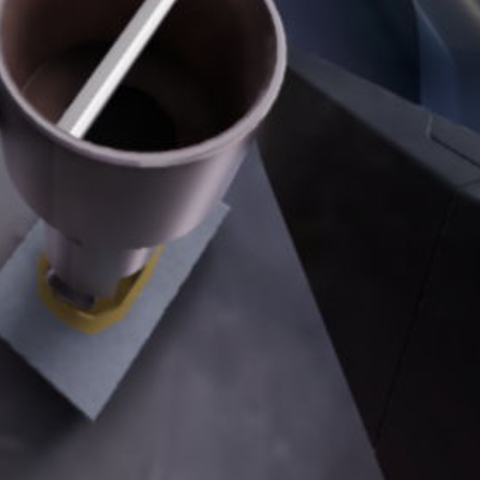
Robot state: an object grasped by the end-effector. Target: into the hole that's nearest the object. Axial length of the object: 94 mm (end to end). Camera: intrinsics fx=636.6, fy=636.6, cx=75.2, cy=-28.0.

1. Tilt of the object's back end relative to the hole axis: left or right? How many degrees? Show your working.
Bottom at (99, 239)
50 mm back along its center line: (113, 155)
If it were straight, that would be at (102, 229)
The difference has a component of 13.4 px right
At about 5.23 px/mm, that's 13.4 / 5.23 = 2.6 mm
Its back end leans asin(2.6 / 50) = 3° that way, so its bottom points left
So: Right, 3 deg
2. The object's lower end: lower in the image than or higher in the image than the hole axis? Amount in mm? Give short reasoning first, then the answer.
Bottom at (99, 239), hole at (104, 244)
Gap along the axis ≈ 3.8 mm
Pushed straight in, it lands at (99, 240)
Its miss has a component of 4.6 px up in the image
Scale that way ≈ 4.15 px/mm
Offset = 4.6 / 4.15 = 1.1 mm
So: Higher, 1.1 mm
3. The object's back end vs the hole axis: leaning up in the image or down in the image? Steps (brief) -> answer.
Bottom at (99, 239)
50 mm back along its center line: (113, 155)
If it were straight, that would be at (102, 229)
The difference has a component of 74.9 px up in the image
At about 5.5 px/mm, that's 74.9 / 5.5 = 13.6 mm
Its back end leans asin(13.6 / 50) = 16° that way, so its bottom points down in the image
So: Up
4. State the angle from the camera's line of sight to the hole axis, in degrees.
2 deg
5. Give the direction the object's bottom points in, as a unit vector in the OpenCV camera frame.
[-0.03, 0.65, 0.76]
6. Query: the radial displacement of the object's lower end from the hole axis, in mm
1.8 mm
